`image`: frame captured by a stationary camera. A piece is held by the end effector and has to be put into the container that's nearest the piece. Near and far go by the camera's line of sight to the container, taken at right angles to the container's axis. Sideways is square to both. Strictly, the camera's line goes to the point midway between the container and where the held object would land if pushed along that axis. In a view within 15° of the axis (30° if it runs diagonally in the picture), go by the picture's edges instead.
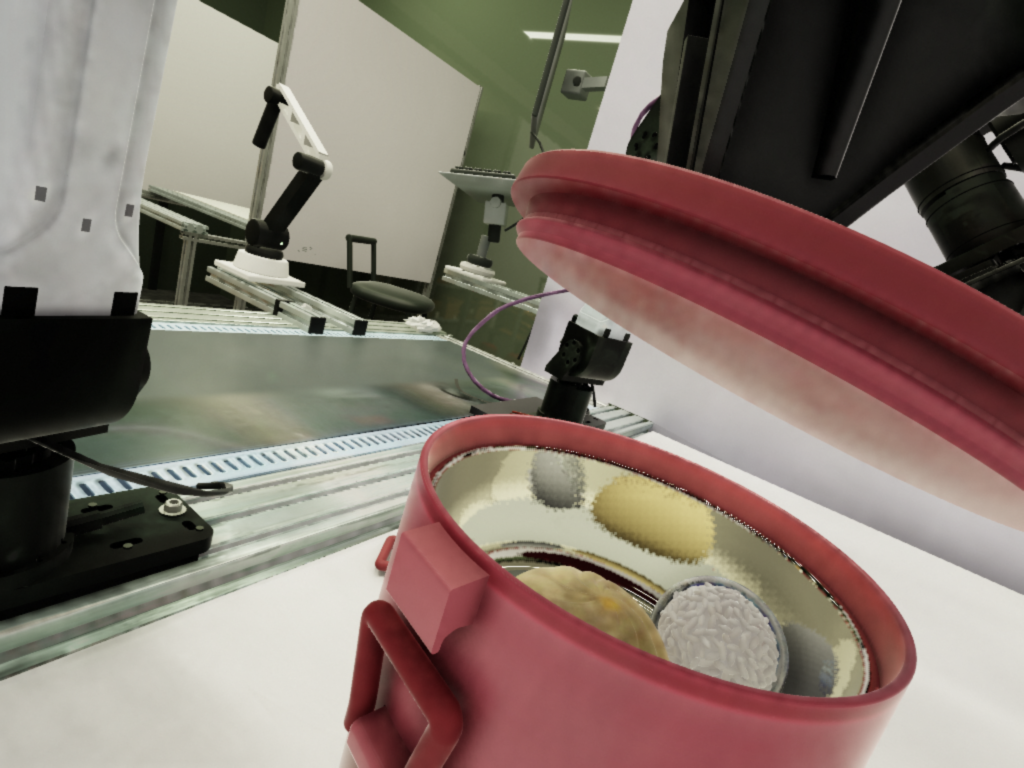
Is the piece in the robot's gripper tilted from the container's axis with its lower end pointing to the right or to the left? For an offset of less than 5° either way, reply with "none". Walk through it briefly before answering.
Lower end at [738, 375]
10 mm back along its center line: [760, 342]
If it were straight, that would be at [753, 338]
The difference has a component of 7.7 px to the right
At about 4.25 px/mm, that's 7.7 / 4.25 = 1.8 mm
Its upper end leans asin(1.8 / 10) = 10° that way, so its lower end points to the left
Answer: Left
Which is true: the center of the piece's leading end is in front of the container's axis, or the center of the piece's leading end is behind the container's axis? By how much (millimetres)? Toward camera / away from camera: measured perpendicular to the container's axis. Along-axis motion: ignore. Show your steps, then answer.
Lower end at [738, 375], container at [648, 507]
Gap along the axis ≈ 48.9 mm
Pushed straight in, it lands at [670, 540]
Its miss has a component of 20.8 px toward the viewer
Scale that way ≈ 1.27 px/mm
Offset = 20.8 / 1.27 = 16.4 mm
Answer: In front, 16.4 mm
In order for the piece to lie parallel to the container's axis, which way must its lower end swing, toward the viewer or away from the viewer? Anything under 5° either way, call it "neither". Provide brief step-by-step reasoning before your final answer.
If it were straight, the piece would be seen about 85° from end-on
It's seen about 96° from end-on
Its upper end leans 96 - 85 = 11° away from the viewer, so its lower end points toward the viewer
Answer: Away
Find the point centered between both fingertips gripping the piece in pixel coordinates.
[720, 317]
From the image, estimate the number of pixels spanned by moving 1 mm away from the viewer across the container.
1.1
